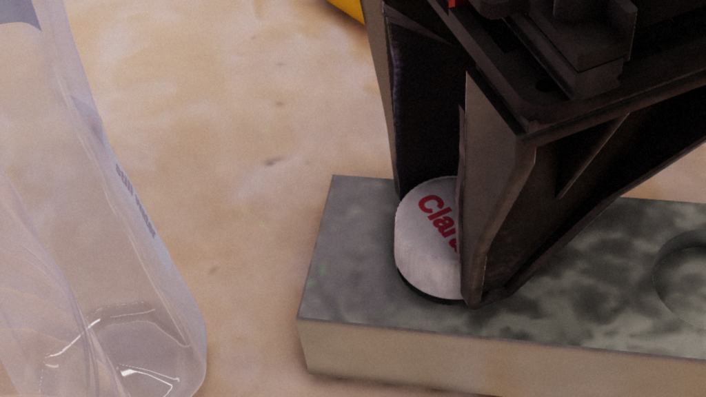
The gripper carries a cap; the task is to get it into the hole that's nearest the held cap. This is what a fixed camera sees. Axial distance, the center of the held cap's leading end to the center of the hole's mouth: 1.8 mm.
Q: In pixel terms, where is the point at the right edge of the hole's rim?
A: [517, 253]
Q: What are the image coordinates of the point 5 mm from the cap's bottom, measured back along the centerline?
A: [454, 238]
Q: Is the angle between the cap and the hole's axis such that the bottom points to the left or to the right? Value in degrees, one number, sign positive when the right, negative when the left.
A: -4
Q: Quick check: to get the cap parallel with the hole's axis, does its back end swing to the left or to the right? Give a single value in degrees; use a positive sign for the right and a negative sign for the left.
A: -4
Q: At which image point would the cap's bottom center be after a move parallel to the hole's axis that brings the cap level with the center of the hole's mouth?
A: [454, 255]
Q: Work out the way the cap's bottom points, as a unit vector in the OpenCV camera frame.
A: [0.03, 0.67, 0.74]
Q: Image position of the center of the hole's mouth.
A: [455, 254]
